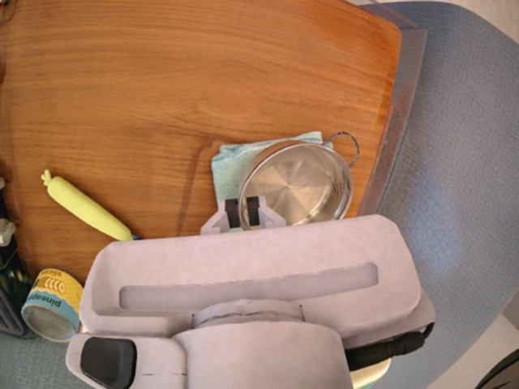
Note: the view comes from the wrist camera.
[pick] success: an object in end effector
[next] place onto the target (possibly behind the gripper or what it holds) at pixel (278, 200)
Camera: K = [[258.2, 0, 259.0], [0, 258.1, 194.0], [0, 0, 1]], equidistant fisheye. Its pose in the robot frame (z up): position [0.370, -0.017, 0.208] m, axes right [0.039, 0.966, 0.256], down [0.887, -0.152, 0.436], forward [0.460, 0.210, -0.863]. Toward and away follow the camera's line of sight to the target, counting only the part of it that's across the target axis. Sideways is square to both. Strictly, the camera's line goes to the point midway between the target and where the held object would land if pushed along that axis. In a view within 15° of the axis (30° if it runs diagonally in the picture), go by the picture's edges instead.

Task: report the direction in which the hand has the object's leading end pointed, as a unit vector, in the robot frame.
[-0.02, 0.00, -1.00]
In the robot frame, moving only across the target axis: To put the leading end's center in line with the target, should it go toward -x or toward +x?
+x
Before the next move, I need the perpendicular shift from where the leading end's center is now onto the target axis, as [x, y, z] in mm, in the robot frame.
[14.9, -6.5, 0.0]
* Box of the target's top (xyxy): [212, 139, 334, 255]
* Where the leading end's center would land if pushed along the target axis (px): (284,184)
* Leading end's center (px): (286,187)
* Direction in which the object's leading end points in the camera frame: [-0.25, -0.46, 0.85]
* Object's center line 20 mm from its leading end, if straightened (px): (295,196)
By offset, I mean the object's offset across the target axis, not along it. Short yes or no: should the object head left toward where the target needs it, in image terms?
Yes
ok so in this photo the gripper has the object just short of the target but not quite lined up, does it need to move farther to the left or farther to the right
farther to the left
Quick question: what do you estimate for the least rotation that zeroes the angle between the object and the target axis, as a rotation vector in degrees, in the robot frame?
[0, -1, 0]
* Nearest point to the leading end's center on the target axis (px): (280,202)
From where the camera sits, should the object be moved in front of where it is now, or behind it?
behind
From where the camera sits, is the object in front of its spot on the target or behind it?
in front
